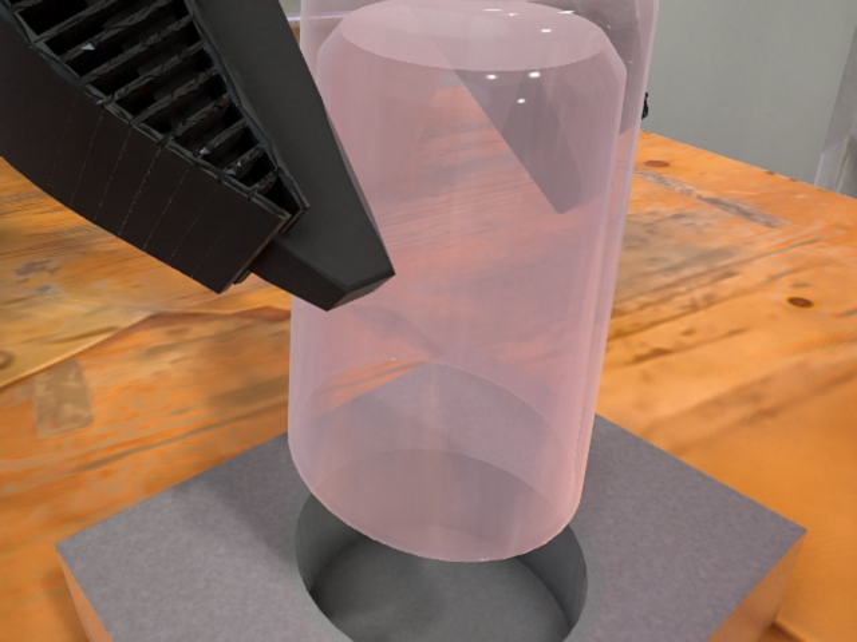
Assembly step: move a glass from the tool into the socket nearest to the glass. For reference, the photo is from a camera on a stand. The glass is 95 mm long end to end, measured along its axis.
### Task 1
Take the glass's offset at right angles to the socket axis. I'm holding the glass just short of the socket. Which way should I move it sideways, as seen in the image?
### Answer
Right.
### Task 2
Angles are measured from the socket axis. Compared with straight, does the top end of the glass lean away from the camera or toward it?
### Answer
toward
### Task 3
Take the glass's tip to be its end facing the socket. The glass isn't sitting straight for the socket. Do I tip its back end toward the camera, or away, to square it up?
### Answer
Away
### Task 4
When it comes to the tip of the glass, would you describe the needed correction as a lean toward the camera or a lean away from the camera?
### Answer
Toward
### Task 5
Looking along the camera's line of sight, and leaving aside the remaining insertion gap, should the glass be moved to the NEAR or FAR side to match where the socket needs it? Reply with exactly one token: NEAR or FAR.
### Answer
NEAR
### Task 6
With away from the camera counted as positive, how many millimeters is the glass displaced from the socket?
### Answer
4 mm
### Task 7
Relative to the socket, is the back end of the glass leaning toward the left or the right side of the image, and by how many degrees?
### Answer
Toward the right side, 3 degrees
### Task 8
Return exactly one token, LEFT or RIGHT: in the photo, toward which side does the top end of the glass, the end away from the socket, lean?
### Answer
RIGHT
